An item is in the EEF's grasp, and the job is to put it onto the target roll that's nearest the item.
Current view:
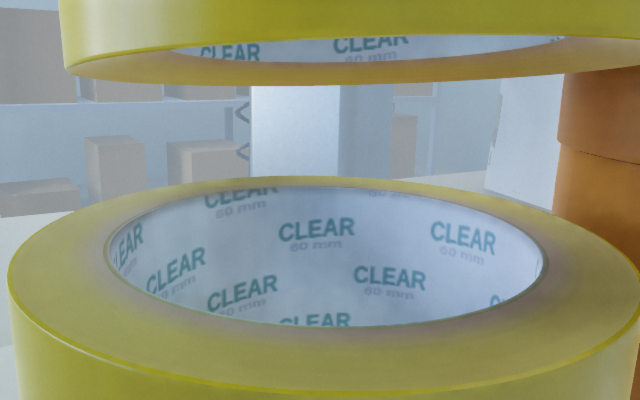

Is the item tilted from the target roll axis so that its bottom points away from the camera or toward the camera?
toward
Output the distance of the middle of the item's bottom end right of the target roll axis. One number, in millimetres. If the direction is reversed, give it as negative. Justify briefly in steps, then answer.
Bottom at [364, 72], target roll at [325, 232]
Gap along the axis ≈ 32.2 mm
Pushed straight on, it lands at [358, 215]
Its miss has a component of 31.9 px right
Scale that way ≈ 4.56 px/mm
Offset = 31.9 / 4.56 = 7.0 mm
Answer: 7.0
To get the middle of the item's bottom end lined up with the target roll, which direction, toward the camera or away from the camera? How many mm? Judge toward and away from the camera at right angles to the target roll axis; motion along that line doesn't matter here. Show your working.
Bottom at [364, 72], target roll at [325, 232]
Gap along the axis ≈ 32.2 mm
Pushed straight on, it lands at [358, 215]
Its miss has a component of 17.9 px away from the camera
Scale that way ≈ 1.3 px/mm
Offset = 17.9 / 1.3 = 13.8 mm
Answer: toward, 13.8 mm
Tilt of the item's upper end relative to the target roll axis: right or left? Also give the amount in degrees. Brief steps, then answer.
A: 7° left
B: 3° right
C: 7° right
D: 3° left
Bottom at [364, 72]
10 mm back along its center line: [364, 25]
If it were straight, that would be at [366, 24]
The difference has a component of 2.4 px left
At about 4.69 px/mm, that's 2.4 / 4.69 = 0.5 mm
Its upper end leans asin(0.5 / 10) = 3° that way, so its bottom points right
Answer: D
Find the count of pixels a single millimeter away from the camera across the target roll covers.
1.5
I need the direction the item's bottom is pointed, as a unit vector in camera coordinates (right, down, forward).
[0.02, 0.99, 0.15]
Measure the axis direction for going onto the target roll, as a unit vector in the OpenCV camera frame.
[-0.02, 0.97, 0.25]
